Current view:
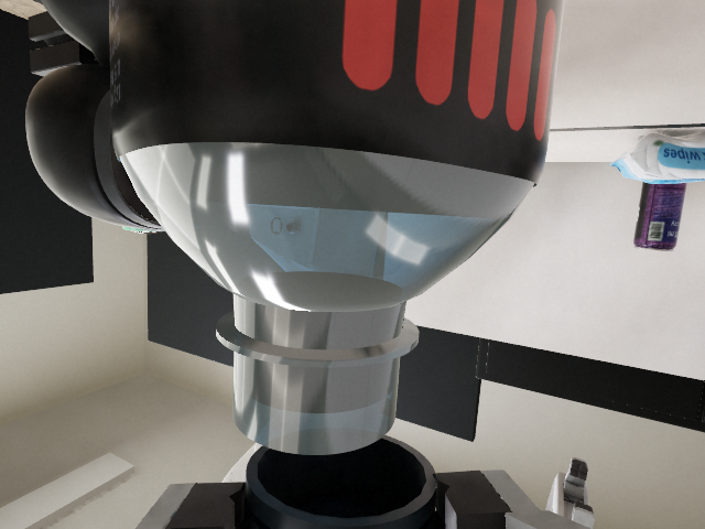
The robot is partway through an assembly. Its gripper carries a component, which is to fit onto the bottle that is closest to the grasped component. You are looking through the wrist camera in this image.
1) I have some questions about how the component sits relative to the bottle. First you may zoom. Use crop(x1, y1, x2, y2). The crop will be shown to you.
crop(190, 149, 570, 529)
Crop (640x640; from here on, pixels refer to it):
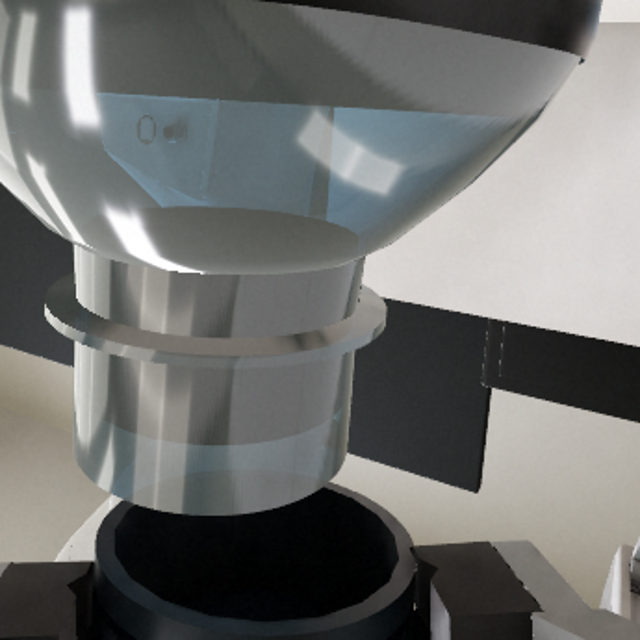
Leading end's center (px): (256, 531)
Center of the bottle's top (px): (212, 433)
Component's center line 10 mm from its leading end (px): (252, 612)
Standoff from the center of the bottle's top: 0.013 m
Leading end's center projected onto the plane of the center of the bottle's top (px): (262, 434)
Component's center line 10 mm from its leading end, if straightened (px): (252, 604)
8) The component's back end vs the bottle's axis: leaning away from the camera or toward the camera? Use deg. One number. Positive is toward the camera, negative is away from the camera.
+8
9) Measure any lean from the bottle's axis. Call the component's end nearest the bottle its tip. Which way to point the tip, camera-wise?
Toward the camera.
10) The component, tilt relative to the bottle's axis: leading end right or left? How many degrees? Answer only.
0°
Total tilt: 8°
